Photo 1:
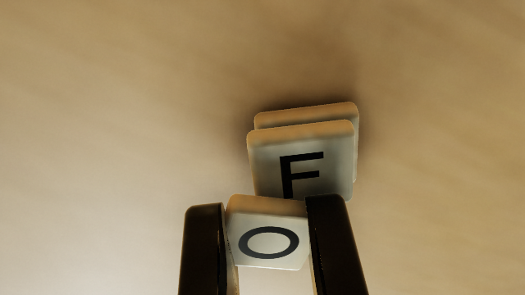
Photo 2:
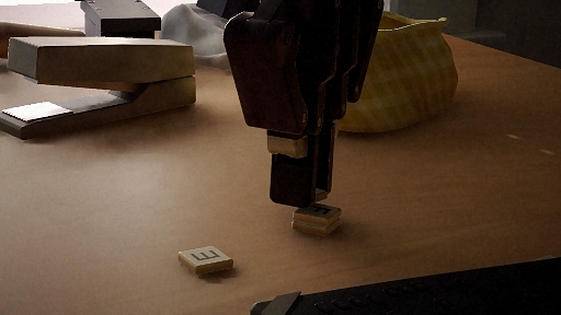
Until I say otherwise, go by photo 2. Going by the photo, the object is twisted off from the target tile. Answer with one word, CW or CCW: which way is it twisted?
CW
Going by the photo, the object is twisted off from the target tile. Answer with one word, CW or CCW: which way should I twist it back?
CCW
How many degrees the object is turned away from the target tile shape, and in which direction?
20° clockwise
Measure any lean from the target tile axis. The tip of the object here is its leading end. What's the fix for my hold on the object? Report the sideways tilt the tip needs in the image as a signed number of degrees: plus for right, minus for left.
-2°
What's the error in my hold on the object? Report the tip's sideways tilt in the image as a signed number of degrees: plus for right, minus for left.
2°
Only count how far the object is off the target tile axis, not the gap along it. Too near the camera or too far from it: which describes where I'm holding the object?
Too far from it.
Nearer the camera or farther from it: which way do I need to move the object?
Nearer the camera.
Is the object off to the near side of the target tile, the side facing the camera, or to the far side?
far
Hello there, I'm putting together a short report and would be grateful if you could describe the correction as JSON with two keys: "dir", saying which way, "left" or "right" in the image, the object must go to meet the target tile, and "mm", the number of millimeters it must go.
{"dir": "right", "mm": 8.0}
